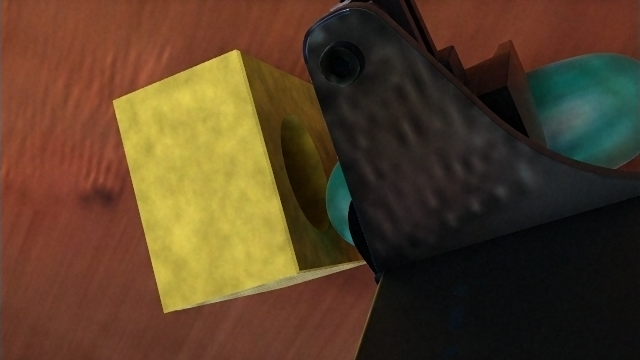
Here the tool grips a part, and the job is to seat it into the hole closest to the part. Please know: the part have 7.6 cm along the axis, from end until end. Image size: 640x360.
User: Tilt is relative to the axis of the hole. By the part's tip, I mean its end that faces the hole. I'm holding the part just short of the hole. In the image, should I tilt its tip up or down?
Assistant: Up
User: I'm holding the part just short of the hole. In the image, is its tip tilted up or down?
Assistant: Down
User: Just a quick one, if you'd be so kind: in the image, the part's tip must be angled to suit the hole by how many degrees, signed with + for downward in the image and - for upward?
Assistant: -4°
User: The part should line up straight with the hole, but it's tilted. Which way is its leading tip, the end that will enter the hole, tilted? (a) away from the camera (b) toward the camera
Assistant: b
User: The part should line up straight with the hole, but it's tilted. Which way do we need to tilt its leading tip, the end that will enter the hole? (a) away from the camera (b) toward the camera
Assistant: a
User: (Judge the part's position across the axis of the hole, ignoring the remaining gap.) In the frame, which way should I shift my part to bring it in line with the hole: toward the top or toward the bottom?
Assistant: top
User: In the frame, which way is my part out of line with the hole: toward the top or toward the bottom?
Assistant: bottom
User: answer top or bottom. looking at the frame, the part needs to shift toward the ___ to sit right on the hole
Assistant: top
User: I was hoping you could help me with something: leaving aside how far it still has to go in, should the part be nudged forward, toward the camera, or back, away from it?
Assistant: forward
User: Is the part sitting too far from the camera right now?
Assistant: Yes
